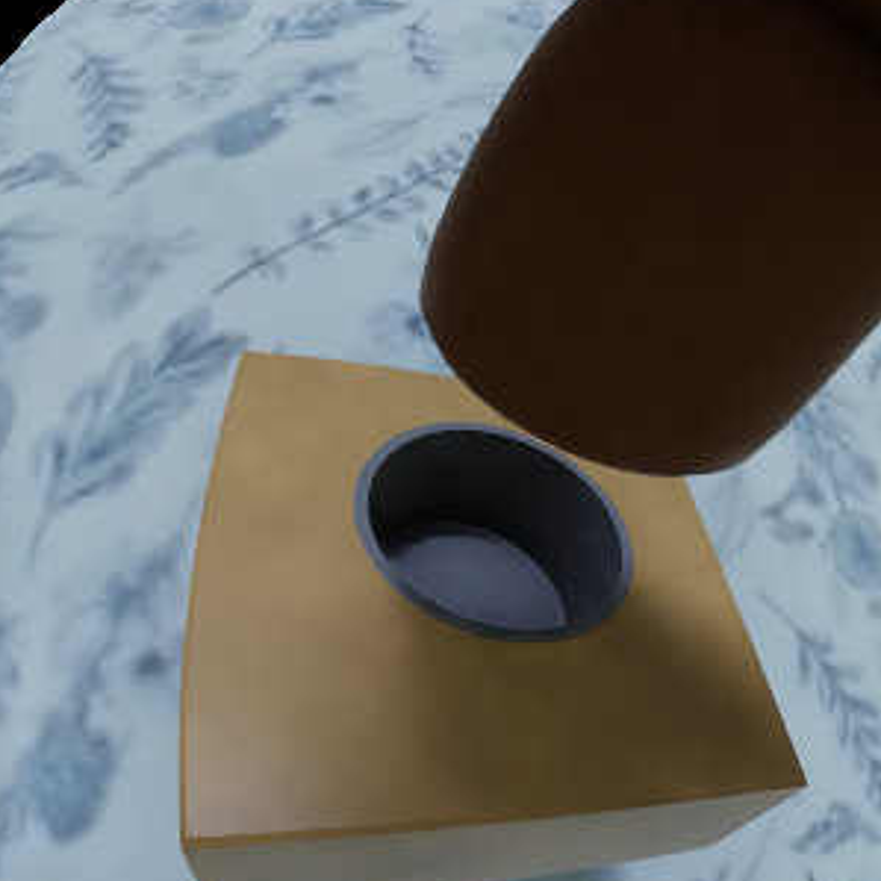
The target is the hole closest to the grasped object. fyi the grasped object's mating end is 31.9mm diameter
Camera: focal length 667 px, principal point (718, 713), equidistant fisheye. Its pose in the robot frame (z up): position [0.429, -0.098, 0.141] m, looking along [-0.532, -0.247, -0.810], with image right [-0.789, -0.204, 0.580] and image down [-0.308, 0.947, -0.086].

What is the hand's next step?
Swing the grasped object's back end 2.0° to the far side, pivoting on its leading end. Move the grasped object 10.8 mm to the far side. Then guide it straight in.
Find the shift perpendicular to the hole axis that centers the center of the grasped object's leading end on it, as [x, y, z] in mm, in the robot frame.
[-0.9, -9.9, -4.2]
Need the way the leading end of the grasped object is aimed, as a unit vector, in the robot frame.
[-0.07, 0.36, -0.93]
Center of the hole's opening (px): (501, 518)
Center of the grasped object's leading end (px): (593, 356)
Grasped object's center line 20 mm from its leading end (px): (732, 156)
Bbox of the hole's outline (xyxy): [367, 429, 622, 629]
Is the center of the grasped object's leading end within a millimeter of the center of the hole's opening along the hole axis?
No
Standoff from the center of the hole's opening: 30.0 mm
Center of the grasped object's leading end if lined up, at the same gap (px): (614, 312)
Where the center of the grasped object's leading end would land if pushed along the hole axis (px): (476, 578)
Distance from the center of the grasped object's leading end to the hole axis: 10.8 mm
